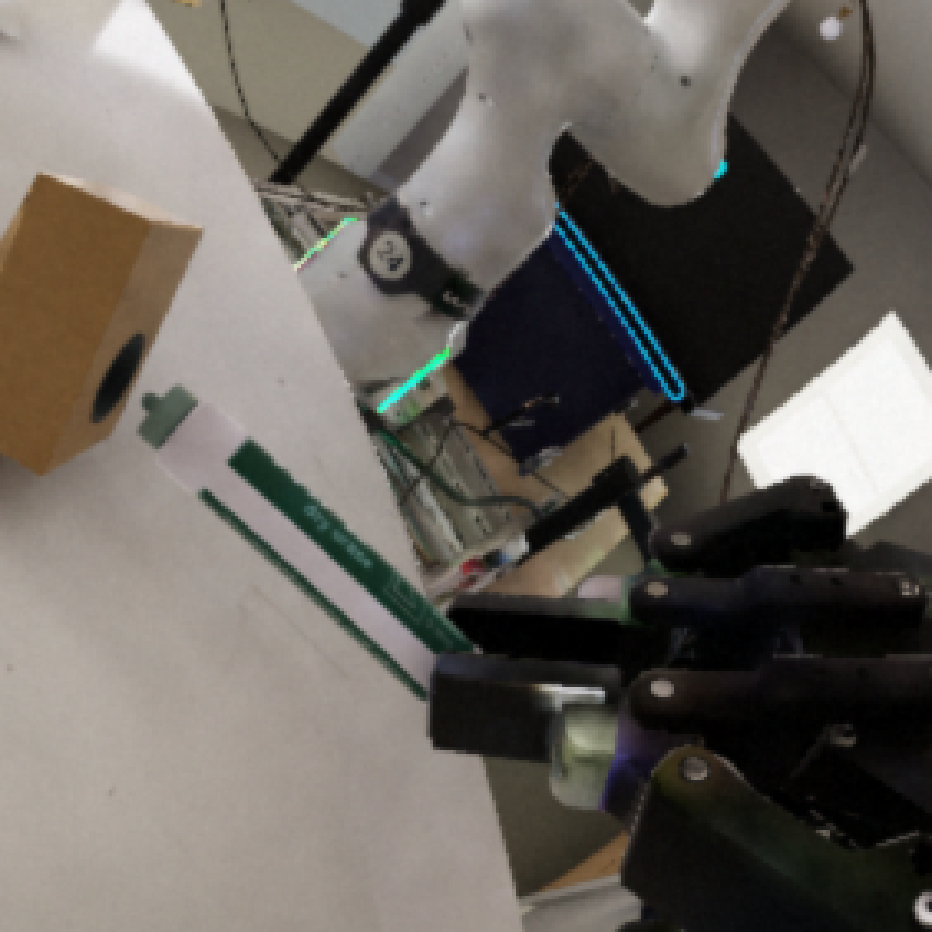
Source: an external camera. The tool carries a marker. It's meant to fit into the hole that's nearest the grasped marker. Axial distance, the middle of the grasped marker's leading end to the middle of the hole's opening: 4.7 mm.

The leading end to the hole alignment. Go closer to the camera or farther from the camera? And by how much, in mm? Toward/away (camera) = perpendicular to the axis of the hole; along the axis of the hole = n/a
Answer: Unclear from this view: somewhere between 14.0 mm closer and 2.0 mm closer. I'd look again from closer, or from another side.
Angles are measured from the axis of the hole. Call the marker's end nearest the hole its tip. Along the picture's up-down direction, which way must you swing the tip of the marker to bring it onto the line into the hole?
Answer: Downward
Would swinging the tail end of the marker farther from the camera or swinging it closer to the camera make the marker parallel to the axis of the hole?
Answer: closer
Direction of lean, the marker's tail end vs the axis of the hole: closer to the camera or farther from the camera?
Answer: farther
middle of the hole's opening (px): (118, 379)
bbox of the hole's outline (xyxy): [94, 339, 141, 417]
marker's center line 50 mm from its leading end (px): (329, 561)
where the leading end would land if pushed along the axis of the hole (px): (123, 384)
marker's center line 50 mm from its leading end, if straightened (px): (361, 521)
